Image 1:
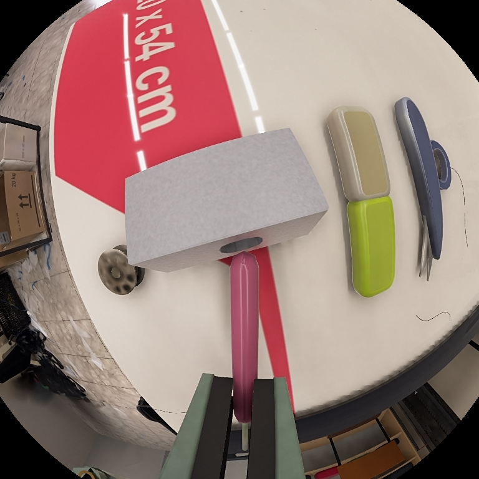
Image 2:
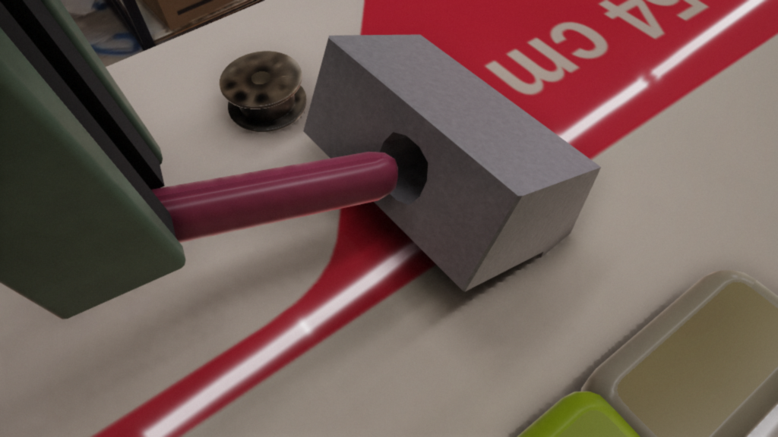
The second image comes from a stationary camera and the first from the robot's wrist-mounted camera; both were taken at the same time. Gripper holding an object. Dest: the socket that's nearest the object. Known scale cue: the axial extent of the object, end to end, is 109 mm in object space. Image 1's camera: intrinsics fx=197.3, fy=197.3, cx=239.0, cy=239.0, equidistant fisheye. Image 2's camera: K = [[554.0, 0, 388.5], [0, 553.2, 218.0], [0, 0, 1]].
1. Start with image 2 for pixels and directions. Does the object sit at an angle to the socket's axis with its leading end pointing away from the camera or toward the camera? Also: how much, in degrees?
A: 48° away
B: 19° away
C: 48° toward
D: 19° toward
D
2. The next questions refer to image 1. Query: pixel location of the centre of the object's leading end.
[244, 250]
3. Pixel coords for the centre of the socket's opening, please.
[241, 245]
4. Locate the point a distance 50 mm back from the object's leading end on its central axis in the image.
[245, 375]
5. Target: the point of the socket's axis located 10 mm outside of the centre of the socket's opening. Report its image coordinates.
[248, 273]
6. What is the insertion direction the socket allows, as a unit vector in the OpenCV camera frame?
[-0.25, -0.93, 0.26]
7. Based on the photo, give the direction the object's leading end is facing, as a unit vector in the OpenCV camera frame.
[-0.01, -1.00, 0.04]
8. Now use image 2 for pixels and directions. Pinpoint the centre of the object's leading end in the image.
[396, 171]
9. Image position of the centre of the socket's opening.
[401, 168]
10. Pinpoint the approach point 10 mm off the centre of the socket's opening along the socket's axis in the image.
[369, 176]
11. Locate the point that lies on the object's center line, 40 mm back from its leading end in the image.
[217, 206]
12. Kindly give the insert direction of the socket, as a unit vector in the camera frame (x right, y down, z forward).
[0.71, -0.23, 0.67]
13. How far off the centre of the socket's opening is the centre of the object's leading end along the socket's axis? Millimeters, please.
2.0 mm
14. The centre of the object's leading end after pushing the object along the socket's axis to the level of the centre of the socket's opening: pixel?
[402, 170]
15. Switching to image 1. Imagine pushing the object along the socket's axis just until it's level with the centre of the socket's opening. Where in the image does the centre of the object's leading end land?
[242, 245]
